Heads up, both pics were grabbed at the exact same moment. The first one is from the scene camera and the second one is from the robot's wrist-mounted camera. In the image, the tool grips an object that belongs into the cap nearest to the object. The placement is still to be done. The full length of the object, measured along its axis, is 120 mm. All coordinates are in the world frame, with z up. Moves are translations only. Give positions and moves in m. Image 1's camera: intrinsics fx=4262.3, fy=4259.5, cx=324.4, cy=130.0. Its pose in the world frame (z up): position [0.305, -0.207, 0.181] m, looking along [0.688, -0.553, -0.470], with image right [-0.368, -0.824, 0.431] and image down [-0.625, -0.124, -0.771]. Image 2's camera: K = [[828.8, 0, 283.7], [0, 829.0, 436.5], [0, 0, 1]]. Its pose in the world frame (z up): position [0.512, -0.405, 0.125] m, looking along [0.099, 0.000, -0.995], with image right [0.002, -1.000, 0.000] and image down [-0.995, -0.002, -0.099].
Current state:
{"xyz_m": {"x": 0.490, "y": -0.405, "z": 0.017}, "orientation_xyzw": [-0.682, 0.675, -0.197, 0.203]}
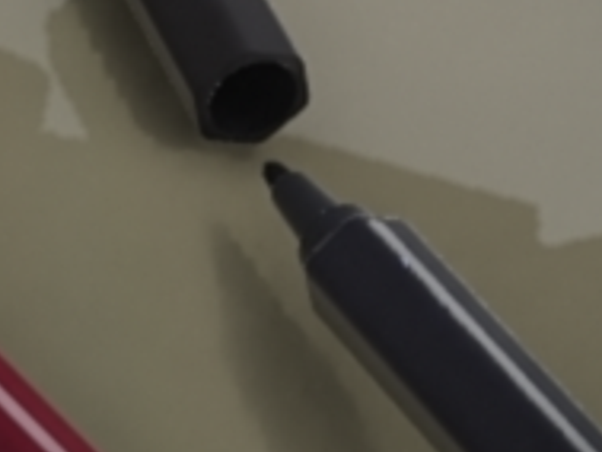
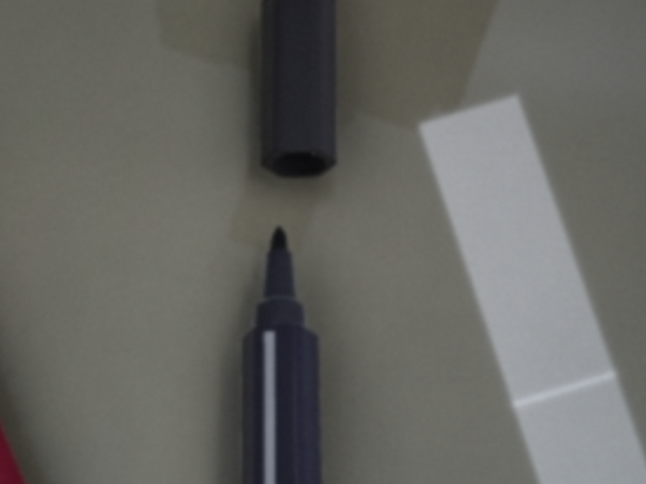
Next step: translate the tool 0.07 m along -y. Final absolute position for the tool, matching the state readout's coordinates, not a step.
{"x": 0.490, "y": -0.475, "z": 0.017}
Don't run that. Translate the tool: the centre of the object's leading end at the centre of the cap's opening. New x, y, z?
{"x": 0.500, "y": -0.408, "z": 0.017}
